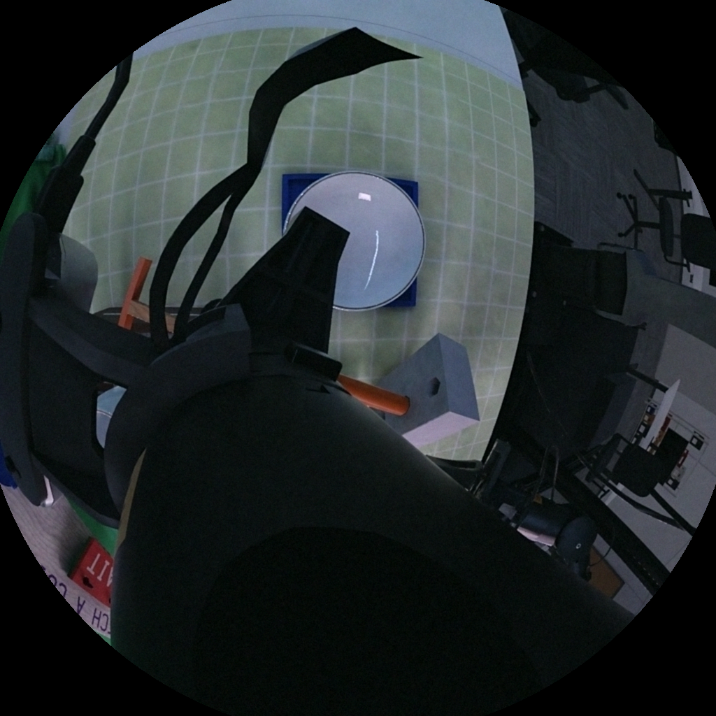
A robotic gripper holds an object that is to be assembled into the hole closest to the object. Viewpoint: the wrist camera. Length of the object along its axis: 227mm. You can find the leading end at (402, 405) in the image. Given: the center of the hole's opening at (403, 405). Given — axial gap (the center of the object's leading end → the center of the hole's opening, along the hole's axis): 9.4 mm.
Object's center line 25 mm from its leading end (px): (380, 398)
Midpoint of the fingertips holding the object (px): (236, 344)
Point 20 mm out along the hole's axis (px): (386, 399)
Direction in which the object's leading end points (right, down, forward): [0.81, 0.33, 0.48]
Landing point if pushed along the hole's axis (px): (410, 408)
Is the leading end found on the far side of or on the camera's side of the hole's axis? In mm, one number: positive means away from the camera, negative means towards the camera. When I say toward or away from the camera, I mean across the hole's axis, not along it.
-13
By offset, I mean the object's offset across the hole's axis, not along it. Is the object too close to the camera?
Yes.
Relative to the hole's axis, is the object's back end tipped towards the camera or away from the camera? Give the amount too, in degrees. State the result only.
9° towards
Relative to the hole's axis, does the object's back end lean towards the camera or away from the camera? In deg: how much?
9° towards
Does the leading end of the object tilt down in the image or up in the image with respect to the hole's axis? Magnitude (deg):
0°
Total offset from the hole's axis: 13 mm
